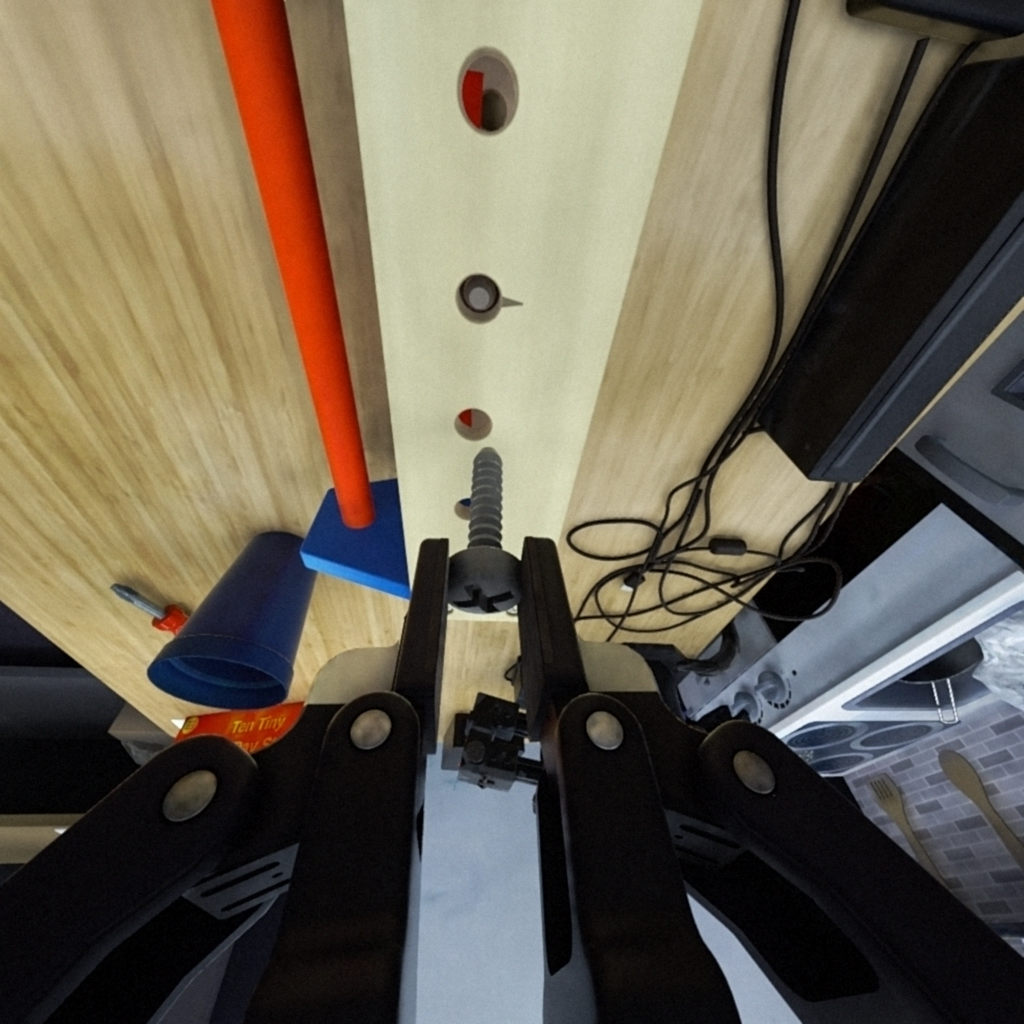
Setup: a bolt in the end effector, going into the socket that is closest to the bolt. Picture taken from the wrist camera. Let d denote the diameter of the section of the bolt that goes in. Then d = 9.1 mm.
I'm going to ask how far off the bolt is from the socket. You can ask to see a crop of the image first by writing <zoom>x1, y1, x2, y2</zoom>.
<zoom>380, 360, 580, 560</zoom>
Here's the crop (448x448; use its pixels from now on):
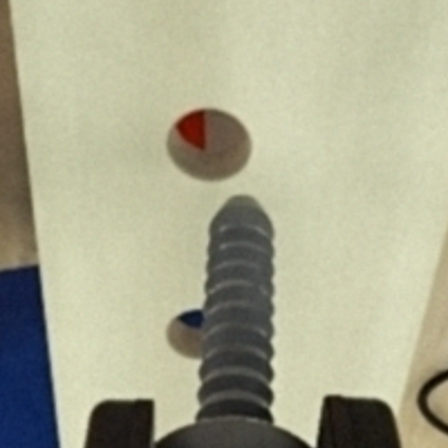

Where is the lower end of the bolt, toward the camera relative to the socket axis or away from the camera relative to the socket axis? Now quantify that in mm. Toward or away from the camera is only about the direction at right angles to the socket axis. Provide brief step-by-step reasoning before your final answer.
Leading end at (242, 209), socket at (209, 146)
Gap along the axis ≈ 18.7 mm
Pushed straight in, it lands at (243, 138)
Its miss has a component of 9.7 px toward the camera
Scale that way ≈ 5.67 px/mm
Offset = 9.7 / 5.67 = 1.7 mm
So: 1.7 mm toward

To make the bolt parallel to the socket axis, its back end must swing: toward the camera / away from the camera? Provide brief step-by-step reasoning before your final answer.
If it were straight, the bolt would be seen about 35° from end-on
It's seen about 43° from end-on
Its back end leans 43 - 35 = 8° away from the camera, so its leading end points toward the camera
So: Toward
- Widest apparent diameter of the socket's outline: 80 px
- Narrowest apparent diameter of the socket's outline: 68 px
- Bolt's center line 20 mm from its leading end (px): (238, 318)
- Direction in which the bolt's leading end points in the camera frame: [-0.01, -0.77, 0.63]
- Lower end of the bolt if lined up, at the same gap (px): (204, 217)
